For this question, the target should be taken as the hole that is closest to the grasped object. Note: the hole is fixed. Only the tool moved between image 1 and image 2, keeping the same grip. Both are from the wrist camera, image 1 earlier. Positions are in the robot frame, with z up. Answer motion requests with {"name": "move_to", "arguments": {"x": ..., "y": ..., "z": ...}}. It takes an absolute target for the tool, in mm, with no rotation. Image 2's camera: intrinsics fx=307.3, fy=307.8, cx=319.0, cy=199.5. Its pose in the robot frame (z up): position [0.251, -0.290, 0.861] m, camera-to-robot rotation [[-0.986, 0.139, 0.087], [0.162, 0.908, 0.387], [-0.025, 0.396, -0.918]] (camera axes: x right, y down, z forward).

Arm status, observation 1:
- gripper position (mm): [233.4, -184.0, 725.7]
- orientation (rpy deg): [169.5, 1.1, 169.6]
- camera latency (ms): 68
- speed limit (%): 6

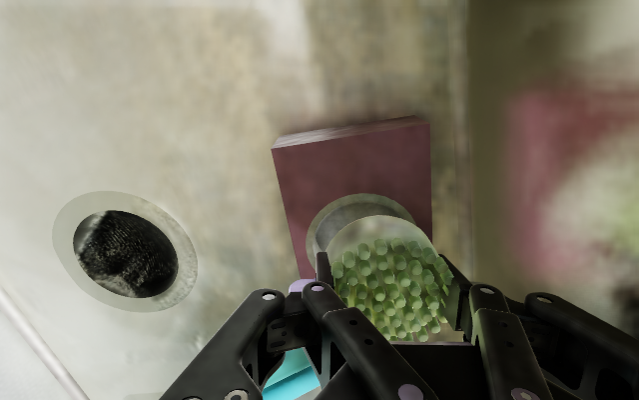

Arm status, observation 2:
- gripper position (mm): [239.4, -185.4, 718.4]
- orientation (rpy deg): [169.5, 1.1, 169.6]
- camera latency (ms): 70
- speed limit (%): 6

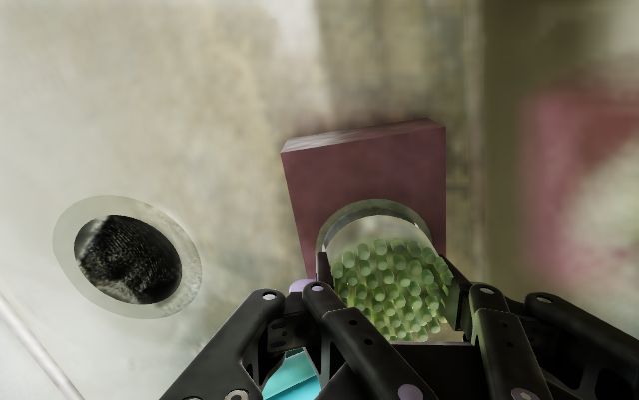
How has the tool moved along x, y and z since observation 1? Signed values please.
[6.0, -1.4, -7.3]

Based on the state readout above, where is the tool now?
[239.4, -185.4, 718.4]

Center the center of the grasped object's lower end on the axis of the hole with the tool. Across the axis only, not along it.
{"name": "move_to", "arguments": {"x": 239.7, "y": -180.4, "z": 718.4}}
